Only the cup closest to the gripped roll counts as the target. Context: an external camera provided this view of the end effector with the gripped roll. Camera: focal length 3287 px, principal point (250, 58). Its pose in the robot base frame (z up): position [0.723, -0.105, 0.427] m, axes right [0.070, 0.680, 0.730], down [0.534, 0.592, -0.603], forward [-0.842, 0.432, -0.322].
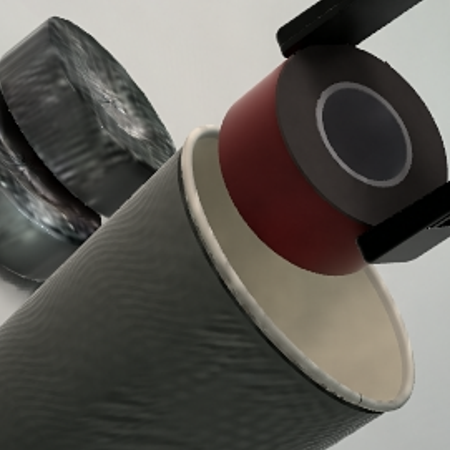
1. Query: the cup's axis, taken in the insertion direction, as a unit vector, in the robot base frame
[0.00, 0.00, -1.00]
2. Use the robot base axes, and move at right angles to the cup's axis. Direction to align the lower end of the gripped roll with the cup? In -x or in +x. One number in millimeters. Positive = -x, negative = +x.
-1.7
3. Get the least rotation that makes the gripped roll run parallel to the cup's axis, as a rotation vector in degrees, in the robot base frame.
[-11, -20, 0]
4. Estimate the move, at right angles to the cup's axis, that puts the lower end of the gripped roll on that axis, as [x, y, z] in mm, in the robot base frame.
[1.7, 17.7, 0.0]
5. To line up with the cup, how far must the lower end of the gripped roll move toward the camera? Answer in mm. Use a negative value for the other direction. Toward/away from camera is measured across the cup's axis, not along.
-7.4
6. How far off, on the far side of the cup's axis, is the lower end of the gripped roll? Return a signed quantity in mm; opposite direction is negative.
-7.4
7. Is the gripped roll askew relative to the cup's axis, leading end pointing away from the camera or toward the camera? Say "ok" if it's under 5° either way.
Away
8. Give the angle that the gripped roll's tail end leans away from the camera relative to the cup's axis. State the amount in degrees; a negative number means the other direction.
-23
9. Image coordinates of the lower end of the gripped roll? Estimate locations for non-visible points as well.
(304, 180)
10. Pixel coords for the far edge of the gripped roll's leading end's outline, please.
(359, 138)
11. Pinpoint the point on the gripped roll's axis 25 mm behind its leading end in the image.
(363, 134)
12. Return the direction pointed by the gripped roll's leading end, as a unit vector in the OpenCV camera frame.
[-0.57, 0.48, 0.66]
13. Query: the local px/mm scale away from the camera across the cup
1.4
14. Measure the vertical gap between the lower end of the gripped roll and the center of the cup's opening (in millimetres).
17.7 mm
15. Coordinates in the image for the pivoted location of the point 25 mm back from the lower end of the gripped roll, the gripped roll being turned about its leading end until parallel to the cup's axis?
(378, 121)
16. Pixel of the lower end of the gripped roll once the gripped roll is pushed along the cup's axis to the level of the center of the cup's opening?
(252, 222)
